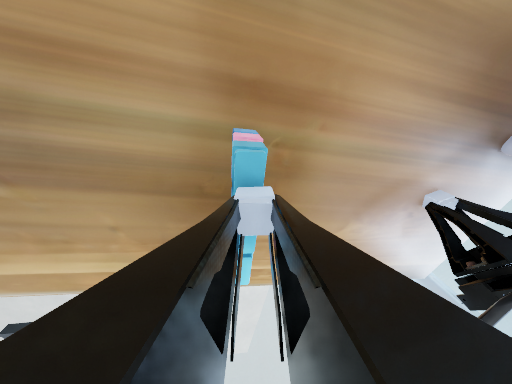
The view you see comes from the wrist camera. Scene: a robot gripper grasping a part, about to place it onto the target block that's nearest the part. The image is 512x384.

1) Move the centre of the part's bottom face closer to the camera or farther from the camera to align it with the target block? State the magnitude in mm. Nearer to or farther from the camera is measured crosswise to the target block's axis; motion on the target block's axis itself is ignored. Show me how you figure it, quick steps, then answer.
Leading end at [254, 202], target block at [249, 183]
Gap along the axis ≈ 5.0 mm
Pushed straight on, it lands at [253, 198]
Its miss has a component of 15.5 px farther from the camera
Scale that way ≈ 1.43 px/mm
Offset = 15.5 / 1.43 = 10.8 mm
Answer: 10.8 mm closer

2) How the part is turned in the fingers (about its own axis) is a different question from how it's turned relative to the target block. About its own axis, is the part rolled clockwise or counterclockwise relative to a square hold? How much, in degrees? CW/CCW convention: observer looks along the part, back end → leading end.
1 deg counterclockwise

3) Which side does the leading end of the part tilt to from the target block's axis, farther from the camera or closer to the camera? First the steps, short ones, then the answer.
Leading end at [254, 202]
20 mm back along its center line: [254, 219]
If it were straight, that would be at [260, 225]
The difference has a component of 6.4 px closer to the camera
At about 1.59 px/mm, that's 6.4 / 1.59 = 4.0 mm
Its back end leans asin(4.0 / 20) = 12° that way, so its leading end points farther from the camera
Answer: farther

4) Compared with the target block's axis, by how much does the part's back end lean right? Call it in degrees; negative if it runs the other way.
-5

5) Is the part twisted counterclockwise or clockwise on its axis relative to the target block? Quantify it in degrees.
6 deg counterclockwise
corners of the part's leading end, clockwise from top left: [237, 187], [271, 186], [271, 217], [239, 218]
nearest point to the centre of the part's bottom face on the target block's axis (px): [250, 187]
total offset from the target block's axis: 10.8 mm
